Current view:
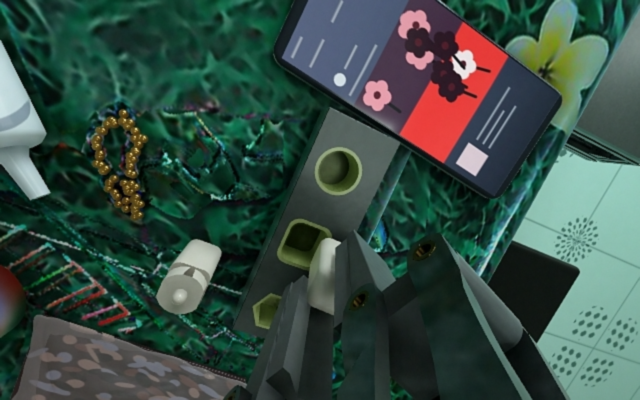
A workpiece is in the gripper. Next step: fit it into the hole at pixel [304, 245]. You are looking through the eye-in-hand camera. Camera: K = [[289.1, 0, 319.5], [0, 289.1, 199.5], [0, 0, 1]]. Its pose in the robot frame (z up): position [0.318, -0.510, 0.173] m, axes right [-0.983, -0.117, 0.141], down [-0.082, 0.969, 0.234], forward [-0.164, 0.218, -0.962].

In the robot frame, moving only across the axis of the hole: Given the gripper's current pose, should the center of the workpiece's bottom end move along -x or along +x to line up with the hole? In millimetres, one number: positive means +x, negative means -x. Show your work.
Move right ≈ -11.7 mm, along [-0.91, -0.40, 0.00]
Move farther from the camera ≈ -11.6 mm, along [-0.40, 0.91, 0.00]
x: -11.7 × -0.91 + -11.6 × -0.4 = 15.3 mm
=> 15.3
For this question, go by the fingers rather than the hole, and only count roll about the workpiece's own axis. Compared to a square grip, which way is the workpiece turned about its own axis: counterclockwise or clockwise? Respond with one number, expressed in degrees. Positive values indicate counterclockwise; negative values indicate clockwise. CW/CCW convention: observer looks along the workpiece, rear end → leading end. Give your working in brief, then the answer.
Across its leading end, its midline runs from (315, 252) to (349, 266)
Square in the fingers, that would run from (319, 246) to (344, 271)
So it's rolled about 23° counterclockwise
=> 23
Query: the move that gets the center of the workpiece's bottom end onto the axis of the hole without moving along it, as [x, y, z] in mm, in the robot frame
[15.4, -5.8, 0.0]
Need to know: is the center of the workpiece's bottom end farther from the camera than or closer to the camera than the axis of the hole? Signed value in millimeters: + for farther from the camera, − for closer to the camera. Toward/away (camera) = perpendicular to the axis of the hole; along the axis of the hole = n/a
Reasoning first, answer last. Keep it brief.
Leading end at (332, 259), hole at (304, 245)
Gap along the axis ≈ 3.3 mm
Pushed straight in, it lands at (331, 256)
Its miss has a component of 19.5 px farther from the camera
Scale that way ≈ 1.68 px/mm
Offset = 19.5 / 1.68 = 11.6 mm
=> 11.6
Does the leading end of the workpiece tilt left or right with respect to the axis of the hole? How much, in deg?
9° right
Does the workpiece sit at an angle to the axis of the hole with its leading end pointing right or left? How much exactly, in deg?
9° right
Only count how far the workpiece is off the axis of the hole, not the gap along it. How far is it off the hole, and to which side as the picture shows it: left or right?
11.7 mm to the right
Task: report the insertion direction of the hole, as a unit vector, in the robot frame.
[0.00, 0.00, -1.00]
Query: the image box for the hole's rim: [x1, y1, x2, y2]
[281, 222, 327, 267]
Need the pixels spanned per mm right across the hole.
1.9
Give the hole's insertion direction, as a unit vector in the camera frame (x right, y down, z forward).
[-0.14, -0.23, 0.96]
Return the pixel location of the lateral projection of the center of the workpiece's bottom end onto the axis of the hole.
(305, 247)
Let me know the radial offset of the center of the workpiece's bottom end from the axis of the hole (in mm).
16.5
